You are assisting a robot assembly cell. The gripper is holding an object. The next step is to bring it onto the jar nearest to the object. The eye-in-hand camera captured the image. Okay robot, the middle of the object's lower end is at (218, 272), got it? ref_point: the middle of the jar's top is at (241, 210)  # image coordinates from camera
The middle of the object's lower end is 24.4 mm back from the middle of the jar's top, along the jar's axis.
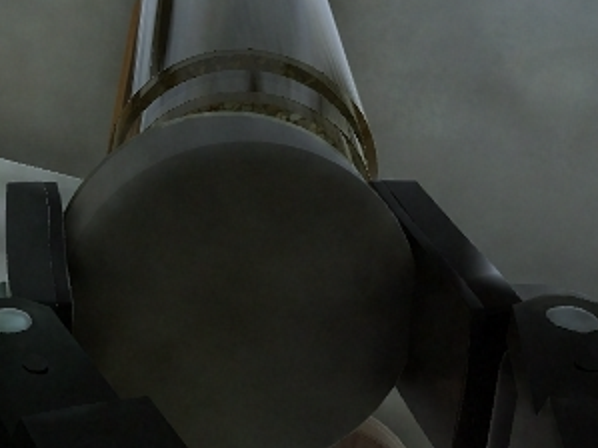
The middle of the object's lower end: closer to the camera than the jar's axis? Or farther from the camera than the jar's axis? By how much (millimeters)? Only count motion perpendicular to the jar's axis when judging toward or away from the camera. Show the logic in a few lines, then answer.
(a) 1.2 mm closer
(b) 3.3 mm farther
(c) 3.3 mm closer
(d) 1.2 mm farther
Leading end at (218, 272), jar at (241, 210)
Gap along the axis ≈ 24.4 mm
Pushed straight on, it lands at (216, 191)
Its miss has a component of 19.3 px closer to the camera
Scale that way ≈ 5.86 px/mm
Offset = 19.3 / 5.86 = 3.3 mm
Answer: c

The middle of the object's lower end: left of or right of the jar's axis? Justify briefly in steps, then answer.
Leading end at (218, 272), jar at (241, 210)
Gap along the axis ≈ 24.4 mm
Pushed straight on, it lands at (216, 191)
Its miss has a component of 23.9 px left
Scale that way ≈ 6.67 px/mm
Offset = 23.9 / 6.67 = 3.6 mm
Answer: left

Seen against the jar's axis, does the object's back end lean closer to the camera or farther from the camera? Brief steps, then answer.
Leading end at (218, 272)
10 mm back along its center line: (233, 304)
If it were straight, that would be at (219, 312)
The difference has a component of 7.1 px closer to the camera
At about 6.9 px/mm, that's 7.1 / 6.9 = 1.0 mm
Its back end leans asin(1.0 / 10) = 6° that way, so its leading end points farther from the camera
Answer: closer

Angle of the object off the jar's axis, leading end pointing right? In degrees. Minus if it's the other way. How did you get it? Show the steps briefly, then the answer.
Leading end at (218, 272)
10 mm back along its center line: (233, 304)
If it were straight, that would be at (219, 312)
The difference has a component of 15.1 px right
At about 8.11 px/mm, that's 15.1 / 8.11 = 1.9 mm
Its back end leans asin(1.9 / 10) = 11° that way, so its leading end points left
Answer: -11

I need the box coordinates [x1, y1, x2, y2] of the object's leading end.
[49, 109, 387, 424]

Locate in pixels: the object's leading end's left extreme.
(49, 286)

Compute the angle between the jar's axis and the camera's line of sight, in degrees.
27

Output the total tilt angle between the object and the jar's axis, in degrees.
12
